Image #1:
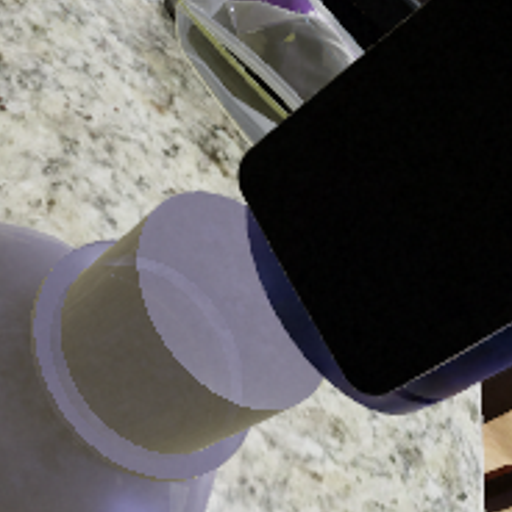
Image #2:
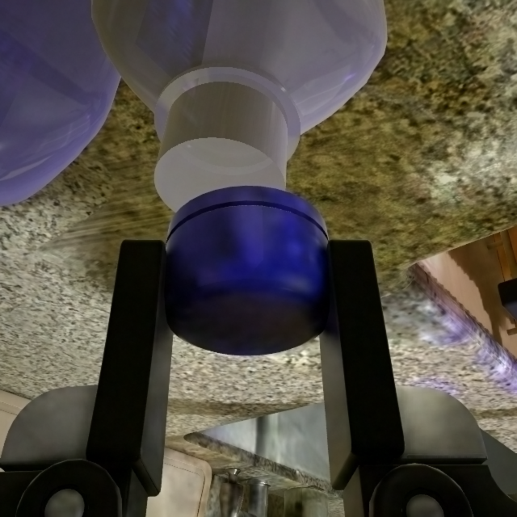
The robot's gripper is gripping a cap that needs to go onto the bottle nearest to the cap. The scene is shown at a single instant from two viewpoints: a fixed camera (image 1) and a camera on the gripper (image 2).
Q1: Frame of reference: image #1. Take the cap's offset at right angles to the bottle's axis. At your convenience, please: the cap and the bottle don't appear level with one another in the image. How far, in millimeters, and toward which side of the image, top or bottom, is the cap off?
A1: Toward the bottom, 5 mm

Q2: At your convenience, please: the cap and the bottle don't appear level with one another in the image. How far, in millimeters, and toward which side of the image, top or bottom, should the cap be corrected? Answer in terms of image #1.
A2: Toward the top, 5 mm

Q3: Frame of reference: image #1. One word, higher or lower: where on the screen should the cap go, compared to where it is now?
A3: higher

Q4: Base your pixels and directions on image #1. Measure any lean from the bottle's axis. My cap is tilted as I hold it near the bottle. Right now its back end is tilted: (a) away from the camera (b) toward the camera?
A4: a

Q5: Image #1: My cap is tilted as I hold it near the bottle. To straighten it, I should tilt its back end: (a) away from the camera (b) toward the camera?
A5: b

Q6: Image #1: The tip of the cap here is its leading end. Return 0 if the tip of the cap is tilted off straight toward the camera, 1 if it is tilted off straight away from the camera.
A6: 0

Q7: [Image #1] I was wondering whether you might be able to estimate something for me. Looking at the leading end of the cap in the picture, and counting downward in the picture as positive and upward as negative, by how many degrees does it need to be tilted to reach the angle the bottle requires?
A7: +2°

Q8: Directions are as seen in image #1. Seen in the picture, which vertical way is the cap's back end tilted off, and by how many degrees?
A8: Down, 2°

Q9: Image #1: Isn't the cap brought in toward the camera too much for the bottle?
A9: No

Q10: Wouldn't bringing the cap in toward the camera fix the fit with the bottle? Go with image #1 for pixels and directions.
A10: Yes
